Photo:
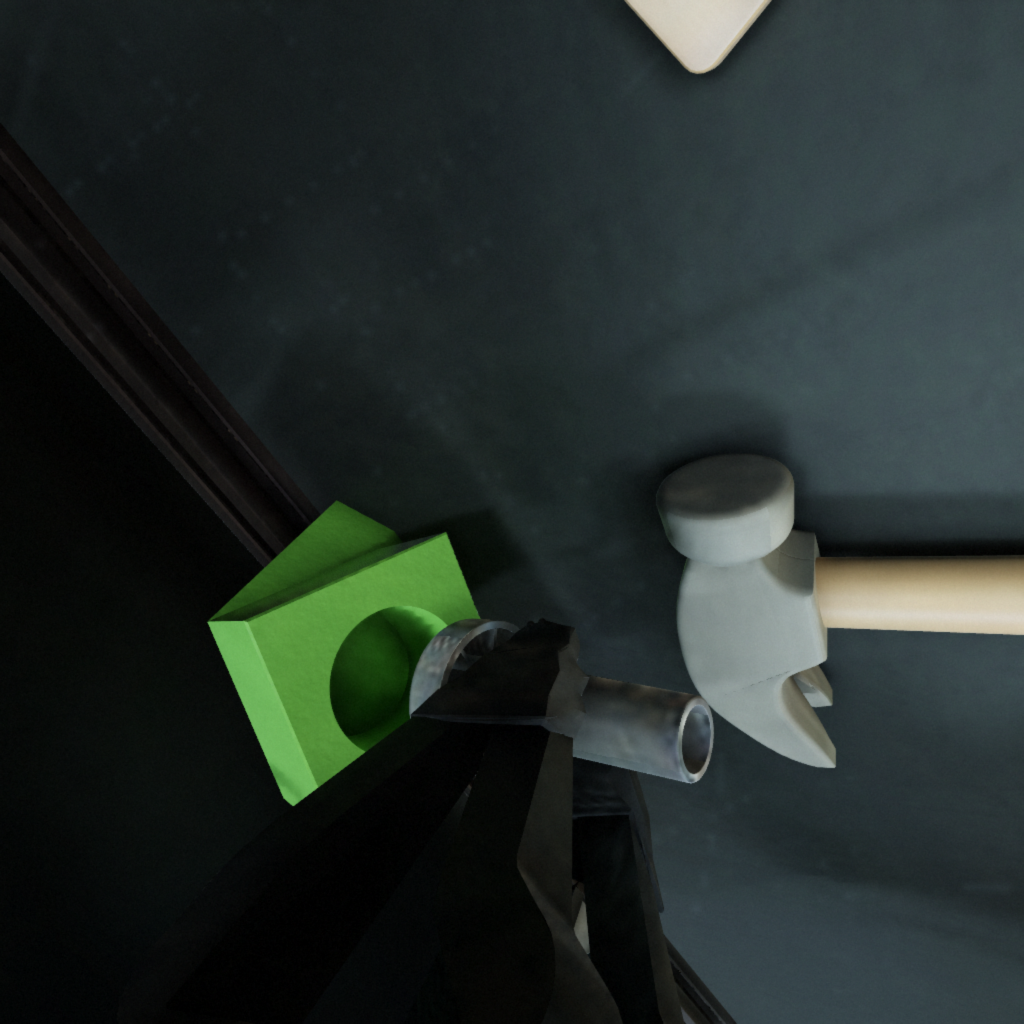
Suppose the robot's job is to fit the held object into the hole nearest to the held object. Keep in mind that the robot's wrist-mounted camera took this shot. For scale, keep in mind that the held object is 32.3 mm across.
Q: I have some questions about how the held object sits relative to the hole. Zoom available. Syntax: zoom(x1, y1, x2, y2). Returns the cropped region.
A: zoom(210, 410, 810, 1010)
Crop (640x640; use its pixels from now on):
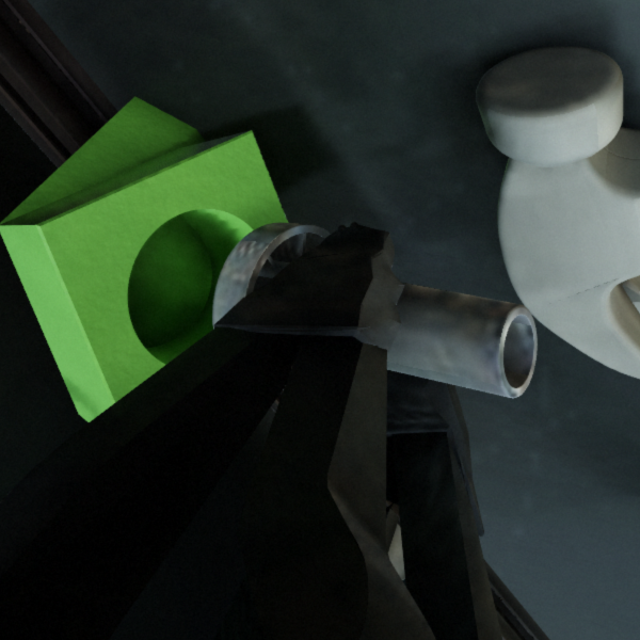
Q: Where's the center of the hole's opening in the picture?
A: [204, 288]
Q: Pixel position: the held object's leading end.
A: [268, 298]
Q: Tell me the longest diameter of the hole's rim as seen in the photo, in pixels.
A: 164
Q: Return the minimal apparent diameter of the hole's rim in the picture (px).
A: 142
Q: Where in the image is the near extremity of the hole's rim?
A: [130, 275]
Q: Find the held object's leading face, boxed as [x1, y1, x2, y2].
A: [208, 222, 318, 378]
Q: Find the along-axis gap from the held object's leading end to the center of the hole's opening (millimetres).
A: 14
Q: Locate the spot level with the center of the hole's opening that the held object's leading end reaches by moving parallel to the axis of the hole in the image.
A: [236, 293]
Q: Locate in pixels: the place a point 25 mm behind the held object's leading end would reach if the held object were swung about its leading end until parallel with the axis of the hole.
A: [337, 310]
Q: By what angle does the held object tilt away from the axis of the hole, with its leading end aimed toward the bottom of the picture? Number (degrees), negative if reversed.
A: -1.3
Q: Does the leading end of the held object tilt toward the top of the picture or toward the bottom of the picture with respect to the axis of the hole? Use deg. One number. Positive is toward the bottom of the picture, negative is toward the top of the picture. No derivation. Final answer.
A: -1.3
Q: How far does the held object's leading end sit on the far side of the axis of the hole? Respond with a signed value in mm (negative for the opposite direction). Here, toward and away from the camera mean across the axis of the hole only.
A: 8
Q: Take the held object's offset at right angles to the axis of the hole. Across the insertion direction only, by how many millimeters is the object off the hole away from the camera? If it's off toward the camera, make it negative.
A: +8 mm
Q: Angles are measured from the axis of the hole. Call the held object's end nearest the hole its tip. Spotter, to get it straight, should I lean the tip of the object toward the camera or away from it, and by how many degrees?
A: Away from the camera, 15.1°
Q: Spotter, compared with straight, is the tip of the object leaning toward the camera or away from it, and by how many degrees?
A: Toward the camera, 15.1°
